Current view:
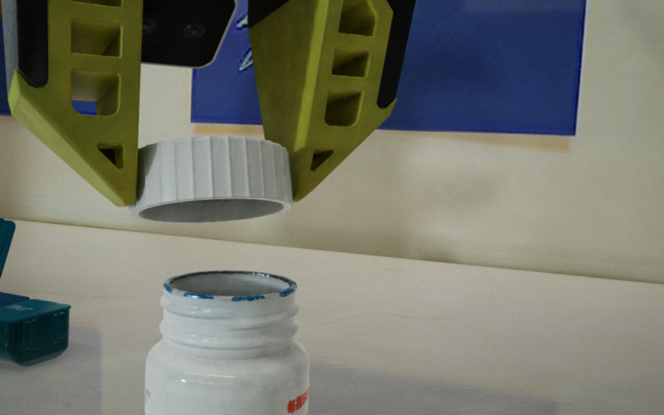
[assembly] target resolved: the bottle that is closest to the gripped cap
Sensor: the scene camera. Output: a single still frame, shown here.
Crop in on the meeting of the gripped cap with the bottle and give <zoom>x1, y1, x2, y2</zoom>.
<zoom>0, 60, 310, 370</zoom>
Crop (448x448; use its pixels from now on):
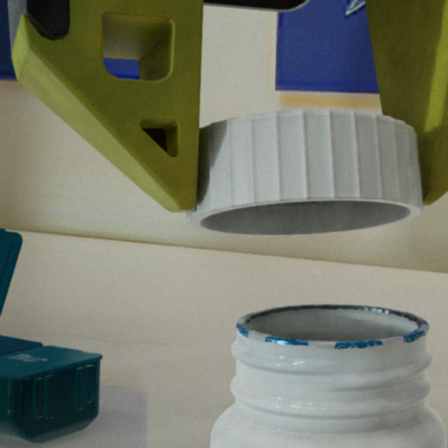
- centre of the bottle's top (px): (334, 321)
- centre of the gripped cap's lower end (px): (307, 219)
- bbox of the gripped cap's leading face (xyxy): [186, 198, 423, 236]
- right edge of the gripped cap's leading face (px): (422, 213)
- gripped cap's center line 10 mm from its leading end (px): (304, 165)
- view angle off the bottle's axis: 78°
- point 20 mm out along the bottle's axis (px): (336, 213)
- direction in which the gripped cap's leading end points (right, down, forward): [0.08, 0.99, -0.15]
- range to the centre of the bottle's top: 19.1 cm
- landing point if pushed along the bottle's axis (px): (304, 323)
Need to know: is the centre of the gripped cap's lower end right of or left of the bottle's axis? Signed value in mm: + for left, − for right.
5
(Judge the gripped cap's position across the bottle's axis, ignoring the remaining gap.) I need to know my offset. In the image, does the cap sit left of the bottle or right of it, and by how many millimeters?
Left of it, 5 mm
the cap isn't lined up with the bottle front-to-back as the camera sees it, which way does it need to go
back, away from the camera
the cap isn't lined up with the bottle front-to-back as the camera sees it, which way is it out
forward, toward the camera
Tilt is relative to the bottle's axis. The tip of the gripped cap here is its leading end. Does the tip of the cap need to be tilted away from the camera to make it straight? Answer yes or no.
yes
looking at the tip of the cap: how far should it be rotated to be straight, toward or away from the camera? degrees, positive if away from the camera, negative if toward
+15°
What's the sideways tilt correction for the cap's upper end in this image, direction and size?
Right, 5°
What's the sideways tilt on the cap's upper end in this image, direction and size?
Left, 5°
